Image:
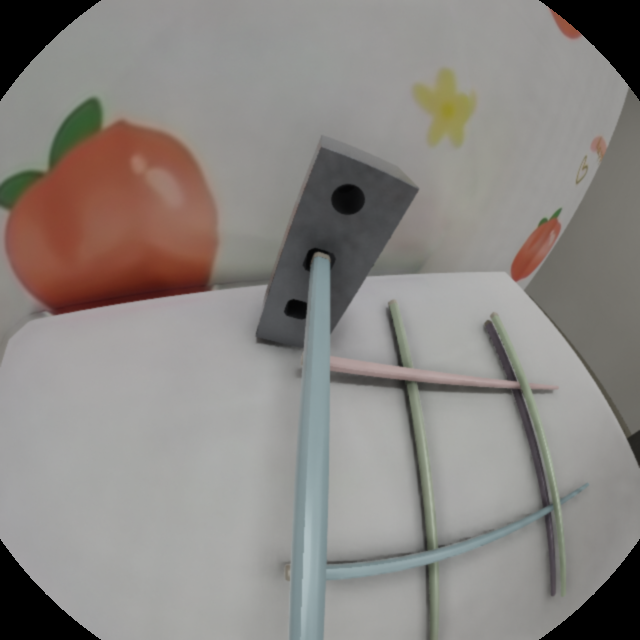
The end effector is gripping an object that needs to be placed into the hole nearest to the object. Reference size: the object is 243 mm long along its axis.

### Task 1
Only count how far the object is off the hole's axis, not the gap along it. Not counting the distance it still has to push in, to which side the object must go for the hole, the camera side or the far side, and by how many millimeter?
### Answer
To the far side, 4.8 mm.
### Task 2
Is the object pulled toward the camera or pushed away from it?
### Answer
pulled
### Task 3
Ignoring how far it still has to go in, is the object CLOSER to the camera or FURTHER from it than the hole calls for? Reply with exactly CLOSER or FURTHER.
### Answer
CLOSER
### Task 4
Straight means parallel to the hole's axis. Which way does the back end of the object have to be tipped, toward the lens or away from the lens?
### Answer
Away from the lens
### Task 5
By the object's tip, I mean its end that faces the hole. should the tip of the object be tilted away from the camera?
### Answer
no
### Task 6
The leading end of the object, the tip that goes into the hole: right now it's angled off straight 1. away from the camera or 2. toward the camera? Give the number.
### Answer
1
